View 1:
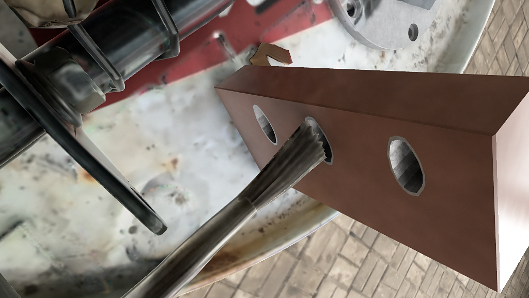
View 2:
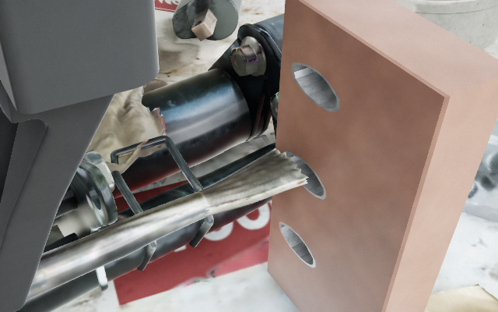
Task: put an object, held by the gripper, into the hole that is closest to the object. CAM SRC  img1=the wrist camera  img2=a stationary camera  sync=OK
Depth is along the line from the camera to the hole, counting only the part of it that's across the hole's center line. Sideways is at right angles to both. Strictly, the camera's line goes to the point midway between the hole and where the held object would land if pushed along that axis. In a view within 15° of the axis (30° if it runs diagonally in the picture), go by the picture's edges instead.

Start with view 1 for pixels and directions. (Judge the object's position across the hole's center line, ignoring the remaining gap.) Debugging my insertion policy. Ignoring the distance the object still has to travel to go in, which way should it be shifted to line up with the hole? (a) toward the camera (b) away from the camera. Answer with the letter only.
b

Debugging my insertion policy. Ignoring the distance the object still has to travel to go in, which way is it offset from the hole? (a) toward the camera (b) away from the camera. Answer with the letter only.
a

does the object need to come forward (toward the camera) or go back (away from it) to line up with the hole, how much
back, 3.7 mm

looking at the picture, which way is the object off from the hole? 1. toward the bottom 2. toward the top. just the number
2
